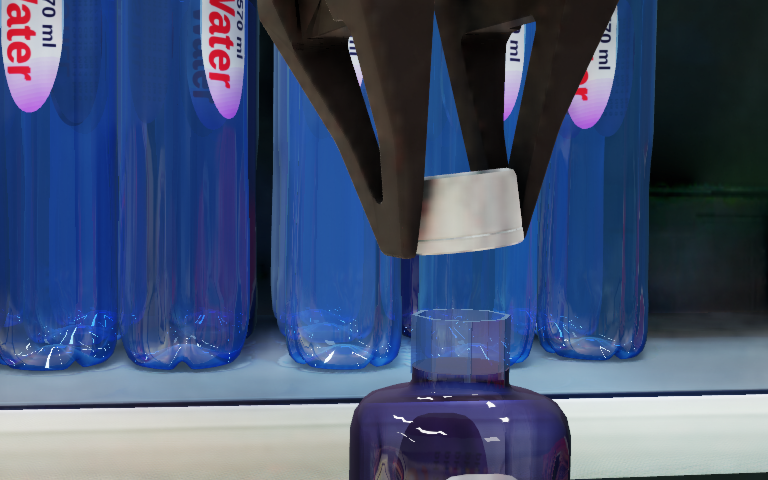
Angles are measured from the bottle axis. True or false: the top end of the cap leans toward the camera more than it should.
True

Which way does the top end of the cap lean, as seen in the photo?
Left

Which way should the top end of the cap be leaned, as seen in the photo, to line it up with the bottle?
Right
